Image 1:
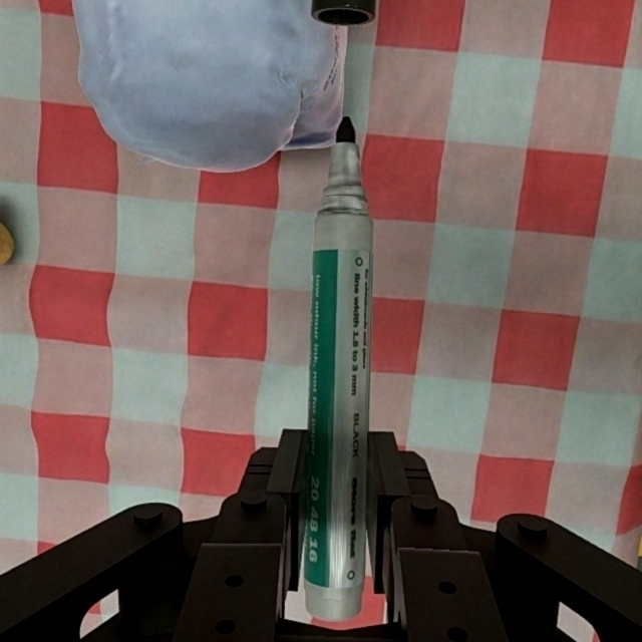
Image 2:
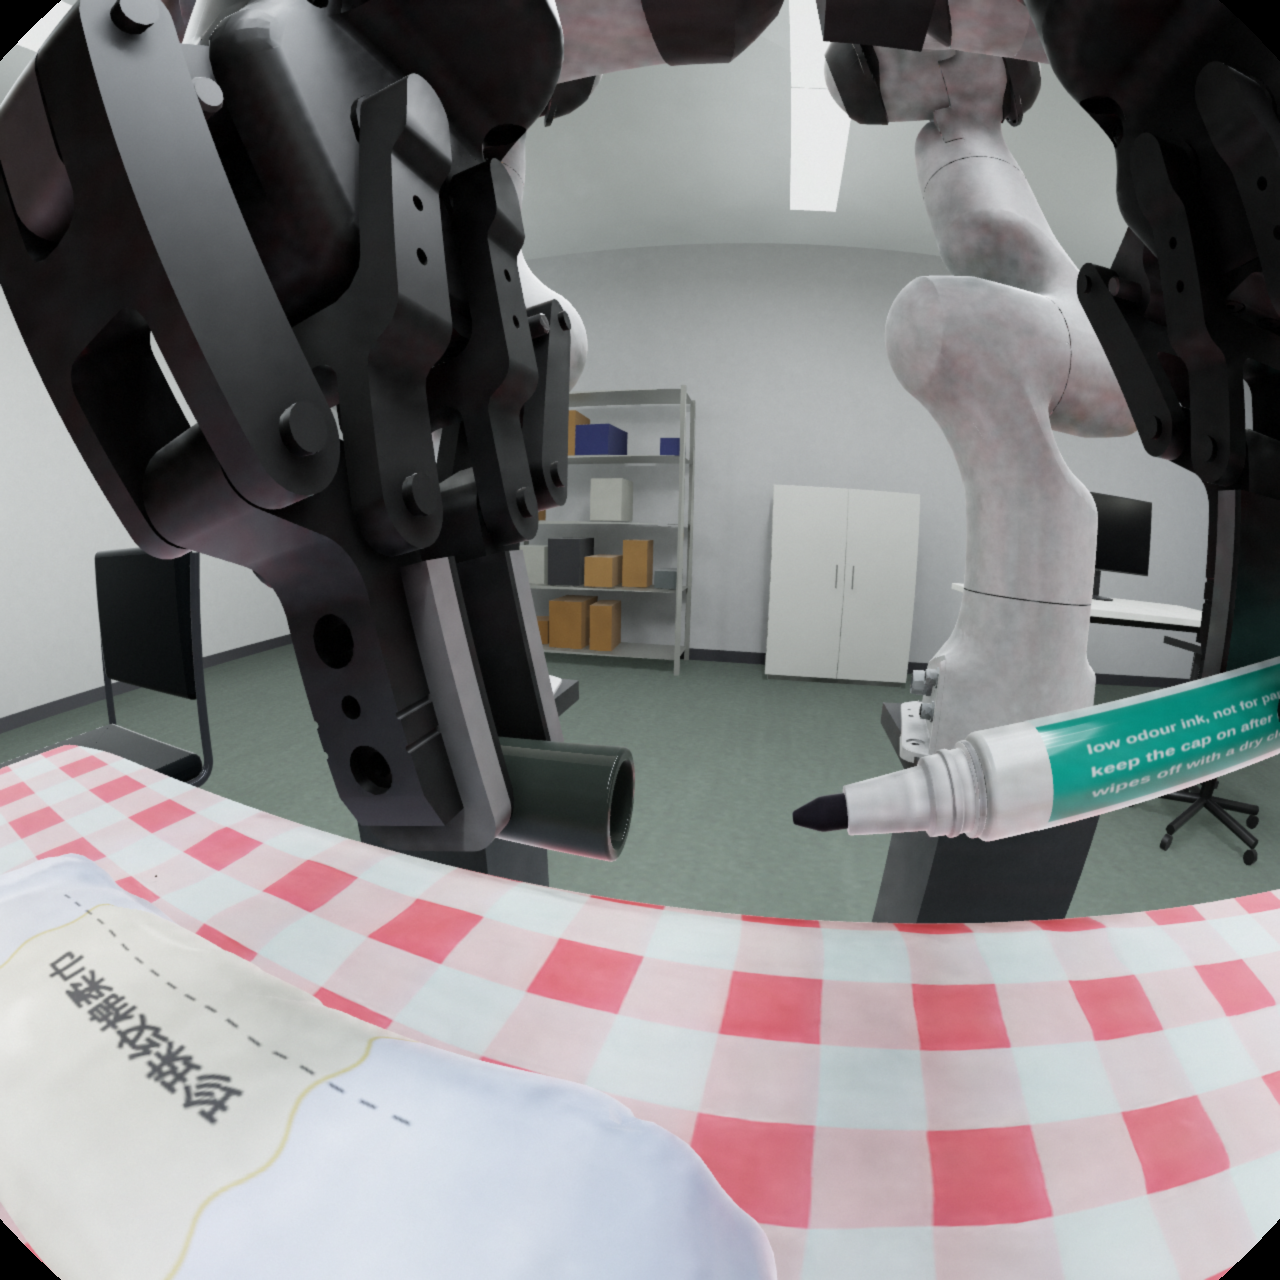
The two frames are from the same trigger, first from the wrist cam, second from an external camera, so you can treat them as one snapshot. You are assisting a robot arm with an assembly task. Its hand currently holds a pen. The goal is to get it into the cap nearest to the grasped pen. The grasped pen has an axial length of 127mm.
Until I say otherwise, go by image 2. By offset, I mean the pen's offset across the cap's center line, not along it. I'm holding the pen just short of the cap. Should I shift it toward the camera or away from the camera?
I should shift it toward the camera.

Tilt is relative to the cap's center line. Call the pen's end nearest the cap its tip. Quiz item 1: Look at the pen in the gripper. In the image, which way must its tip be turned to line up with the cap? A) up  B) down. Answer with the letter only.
A

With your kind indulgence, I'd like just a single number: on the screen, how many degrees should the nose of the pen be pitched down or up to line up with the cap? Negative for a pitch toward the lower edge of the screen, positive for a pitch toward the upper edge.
+12°

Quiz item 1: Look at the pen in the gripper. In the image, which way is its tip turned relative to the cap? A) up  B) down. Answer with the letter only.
B

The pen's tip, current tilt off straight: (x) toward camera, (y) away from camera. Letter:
y
